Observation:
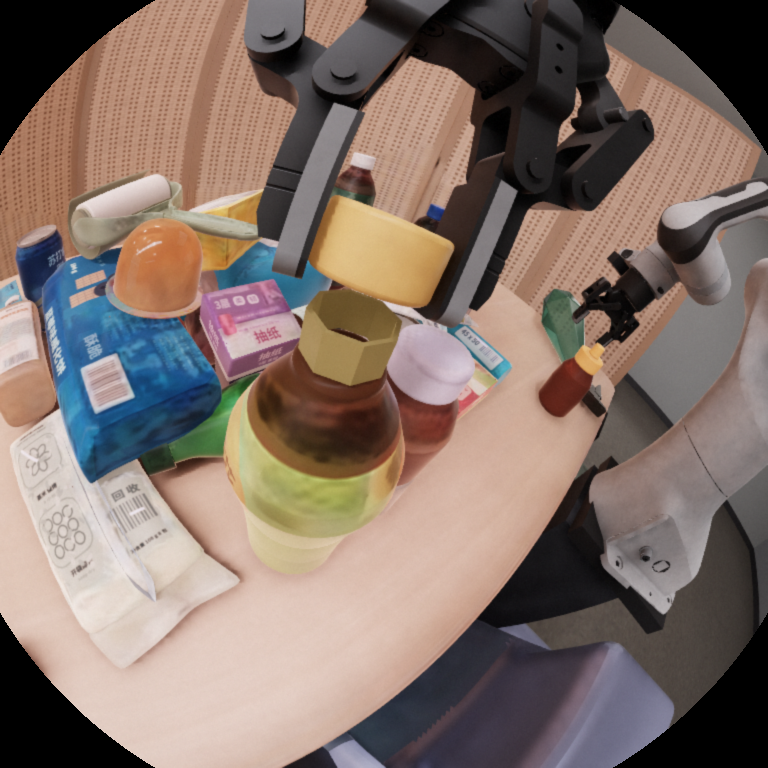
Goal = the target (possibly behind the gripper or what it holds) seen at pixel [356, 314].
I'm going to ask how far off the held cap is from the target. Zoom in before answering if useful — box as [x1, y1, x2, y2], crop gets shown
[260, 180, 450, 370]
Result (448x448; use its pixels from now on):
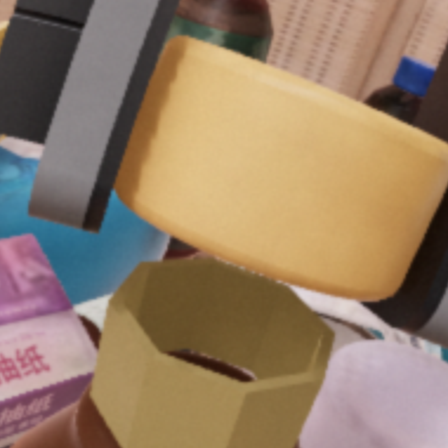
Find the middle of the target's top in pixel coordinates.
(227, 316)
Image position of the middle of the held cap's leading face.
(254, 234)
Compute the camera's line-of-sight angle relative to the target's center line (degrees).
59
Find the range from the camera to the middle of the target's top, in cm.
7.9 cm
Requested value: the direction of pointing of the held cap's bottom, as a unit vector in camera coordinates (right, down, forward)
[-0.39, 0.79, 0.48]
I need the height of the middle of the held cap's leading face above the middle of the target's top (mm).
10
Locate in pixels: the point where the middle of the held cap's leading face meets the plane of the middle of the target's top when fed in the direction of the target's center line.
(227, 314)
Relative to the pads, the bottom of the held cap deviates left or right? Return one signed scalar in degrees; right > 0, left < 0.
-1
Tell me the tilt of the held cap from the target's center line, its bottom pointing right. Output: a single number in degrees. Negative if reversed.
-4
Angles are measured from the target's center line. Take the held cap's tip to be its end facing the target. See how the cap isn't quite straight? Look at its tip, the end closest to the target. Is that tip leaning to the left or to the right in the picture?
Left
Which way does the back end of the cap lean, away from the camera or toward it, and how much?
Away from the camera, 12 degrees.
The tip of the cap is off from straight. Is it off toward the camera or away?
toward
